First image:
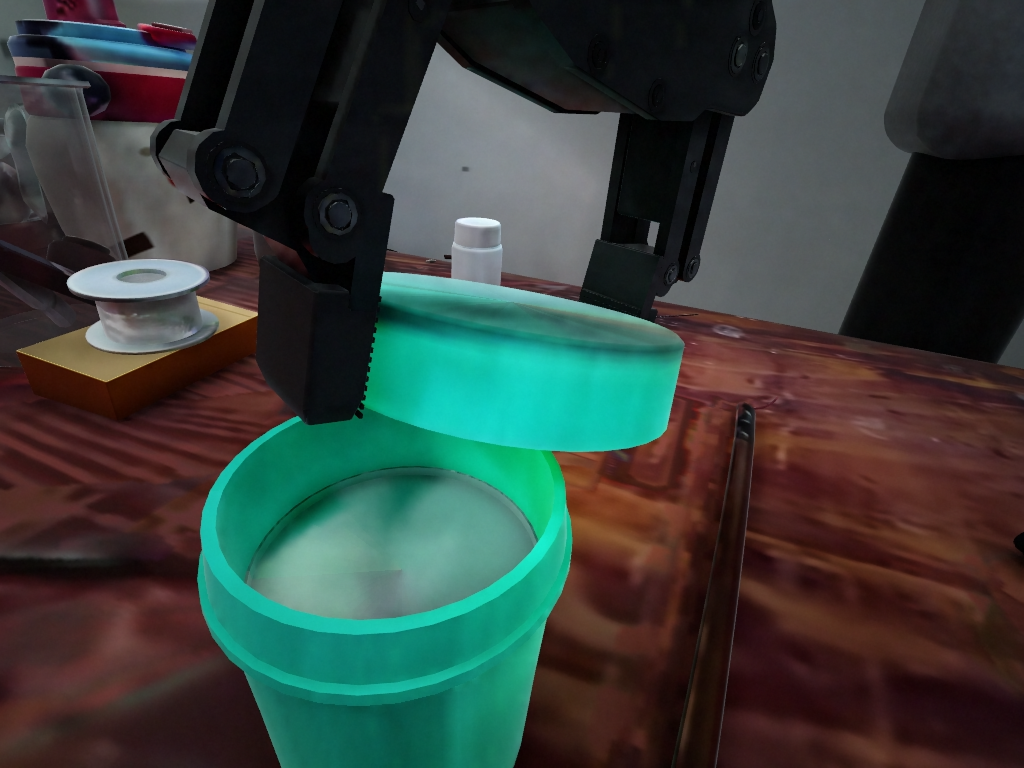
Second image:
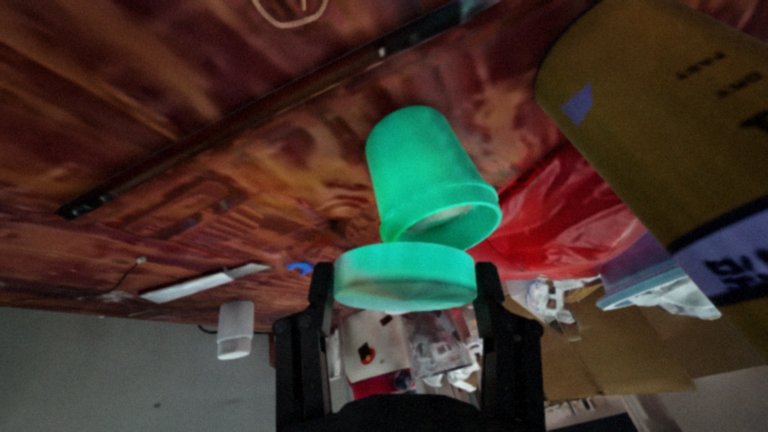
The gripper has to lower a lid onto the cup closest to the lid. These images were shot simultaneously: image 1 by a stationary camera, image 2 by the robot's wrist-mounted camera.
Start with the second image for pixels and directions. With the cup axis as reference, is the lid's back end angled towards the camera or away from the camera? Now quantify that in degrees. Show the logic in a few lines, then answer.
Leading end at [403, 268]
10 mm back along its center line: [403, 288]
If it were straight, that would be at [409, 287]
The difference has a component of 0.1 px away from the camera
At about 0.66 px/mm, that's 0.1 / 0.66 = 0.2 mm
Its back end leans asin(0.2 / 10) = 1° that way, so its leading end points towards the camera
Answer: away, 1°
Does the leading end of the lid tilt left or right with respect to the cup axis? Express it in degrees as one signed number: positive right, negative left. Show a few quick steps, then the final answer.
Leading end at [403, 268]
10 mm back along its center line: [403, 288]
If it were straight, that would be at [409, 287]
The difference has a component of 5.3 px left
At about 2.12 px/mm, that's 5.3 / 2.12 = 2.5 mm
Its back end leans asin(2.5 / 10) = 14° that way, so its leading end points right
Answer: 14
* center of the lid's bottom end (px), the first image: [498, 379]
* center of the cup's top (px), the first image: [396, 477]
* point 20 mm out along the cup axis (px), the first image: [390, 376]
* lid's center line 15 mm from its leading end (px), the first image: [511, 304]
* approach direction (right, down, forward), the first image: [-0.06, 0.88, 0.48]
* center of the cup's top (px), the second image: [445, 237]
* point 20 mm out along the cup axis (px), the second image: [459, 273]
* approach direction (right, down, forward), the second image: [-0.23, -0.82, 0.53]
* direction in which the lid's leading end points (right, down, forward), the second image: [0.01, -0.88, 0.47]
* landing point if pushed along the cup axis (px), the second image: [397, 248]
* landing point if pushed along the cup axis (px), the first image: [495, 424]
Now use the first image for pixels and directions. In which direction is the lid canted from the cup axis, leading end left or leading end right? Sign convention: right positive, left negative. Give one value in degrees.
-8
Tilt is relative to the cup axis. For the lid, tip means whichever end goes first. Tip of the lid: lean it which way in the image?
Right
